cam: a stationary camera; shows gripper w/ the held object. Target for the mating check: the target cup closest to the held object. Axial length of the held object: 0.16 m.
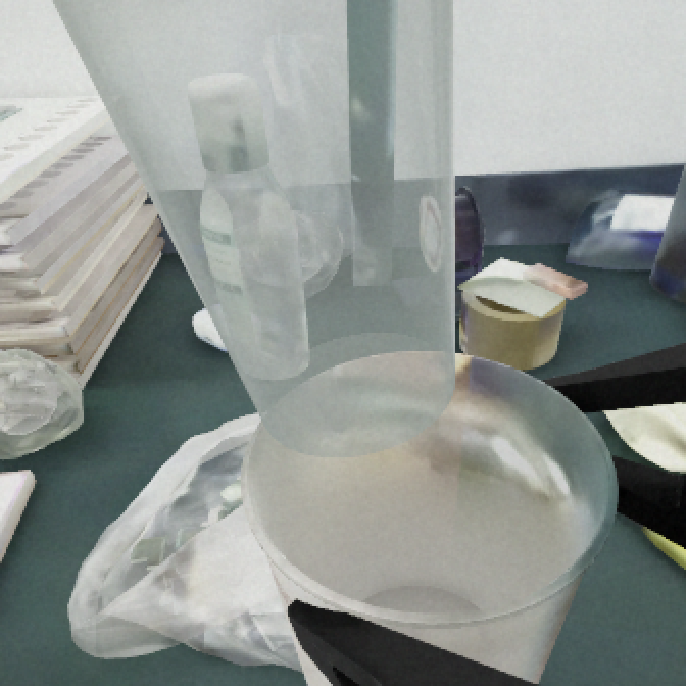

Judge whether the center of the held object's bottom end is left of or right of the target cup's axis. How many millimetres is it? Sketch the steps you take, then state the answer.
Bottom at [356, 387], target cup at [425, 452]
Gap along the axis ≈ 4.3 mm
Pushed straight in, it lands at [357, 399]
Its miss has a component of 66.4 px left
Scale that way ≈ 3.92 px/mm
Offset = 66.4 / 3.92 = 16.9 mm
Answer: Left, 16.9 mm
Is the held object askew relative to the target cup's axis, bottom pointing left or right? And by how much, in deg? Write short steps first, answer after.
Bottom at [356, 387]
50 mm back along its center line: [312, 200]
If it were straight, that would be at [342, 196]
The difference has a component of 29.9 px left
At about 4.8 px/mm, that's 29.9 / 4.8 = 6.2 mm
Its top leans asin(6.2 / 50) = 7° that way, so its bottom points right
Answer: Right, 7°
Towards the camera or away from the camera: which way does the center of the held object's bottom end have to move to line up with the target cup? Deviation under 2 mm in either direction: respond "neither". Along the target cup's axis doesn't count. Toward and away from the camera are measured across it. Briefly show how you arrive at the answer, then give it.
Bottom at [356, 387], target cup at [425, 452]
Gap along the axis ≈ 4.3 mm
Pushed straight in, it lands at [357, 399]
Its miss has a component of 54.1 px away from the camera
Scale that way ≈ 2.6 px/mm
Offset = 54.1 / 2.6 = 20.8 mm
Answer: Towards
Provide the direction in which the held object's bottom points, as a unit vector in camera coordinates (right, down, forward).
[0.16, 0.76, 0.63]
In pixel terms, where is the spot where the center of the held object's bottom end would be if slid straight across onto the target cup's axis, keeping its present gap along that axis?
[426, 438]
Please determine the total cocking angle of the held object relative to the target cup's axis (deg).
7°
